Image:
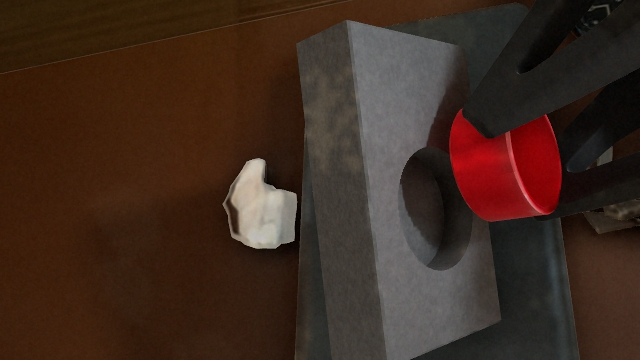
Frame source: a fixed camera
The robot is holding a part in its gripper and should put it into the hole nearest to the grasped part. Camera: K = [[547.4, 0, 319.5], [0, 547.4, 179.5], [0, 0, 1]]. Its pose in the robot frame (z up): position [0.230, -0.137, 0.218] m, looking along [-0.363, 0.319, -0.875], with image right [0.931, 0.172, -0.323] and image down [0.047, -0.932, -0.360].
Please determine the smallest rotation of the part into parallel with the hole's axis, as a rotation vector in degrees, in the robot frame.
[2, -3, -4]
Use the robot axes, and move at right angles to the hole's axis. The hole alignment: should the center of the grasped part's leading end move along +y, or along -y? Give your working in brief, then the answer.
Move toward the bottom of the picture ≈ 9.8 mm, along [0.19, -0.91, -0.36]
Move to the far side ≈ -11.7 mm, along [0.43, 0.41, -0.81]
y: 9.8 × -0.91 + -11.7 × 0.41 = -13.7 mm
Final answer: -y
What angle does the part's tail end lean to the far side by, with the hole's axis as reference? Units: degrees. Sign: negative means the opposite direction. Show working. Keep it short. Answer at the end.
If it were straight, the part would be seen about 59° from end-on
It's seen about 64° from end-on
Its tail end leans 64 - 59 = 5° to the far side, so its leading end points to the near side
Final answer: 5
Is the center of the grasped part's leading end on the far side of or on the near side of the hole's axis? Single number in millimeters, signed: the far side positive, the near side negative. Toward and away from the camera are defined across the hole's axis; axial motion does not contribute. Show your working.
Leading end at [478, 164], hole at [438, 207]
Gap along the axis ≈ 6.3 mm
Pushed straight in, it lands at [458, 167]
Its miss has a component of 25.7 px to the far side
Scale that way ≈ 2.19 px/mm
Offset = 25.7 / 2.19 = 11.7 mm
Final answer: 11.7
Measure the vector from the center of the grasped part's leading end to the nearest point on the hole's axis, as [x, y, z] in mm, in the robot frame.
[-3.1, -13.7, 6.0]
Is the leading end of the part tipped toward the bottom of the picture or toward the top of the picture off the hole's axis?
down
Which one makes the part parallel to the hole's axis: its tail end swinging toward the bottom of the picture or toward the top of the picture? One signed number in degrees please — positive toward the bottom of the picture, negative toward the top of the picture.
3
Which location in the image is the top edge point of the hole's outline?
[429, 146]
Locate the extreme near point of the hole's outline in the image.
[399, 214]
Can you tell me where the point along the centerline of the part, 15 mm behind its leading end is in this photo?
[534, 151]
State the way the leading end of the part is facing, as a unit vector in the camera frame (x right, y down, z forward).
[-0.72, 0.19, 0.67]
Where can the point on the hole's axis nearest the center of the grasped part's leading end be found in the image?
[459, 205]
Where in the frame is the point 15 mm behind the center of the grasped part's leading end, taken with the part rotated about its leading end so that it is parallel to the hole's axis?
[533, 154]
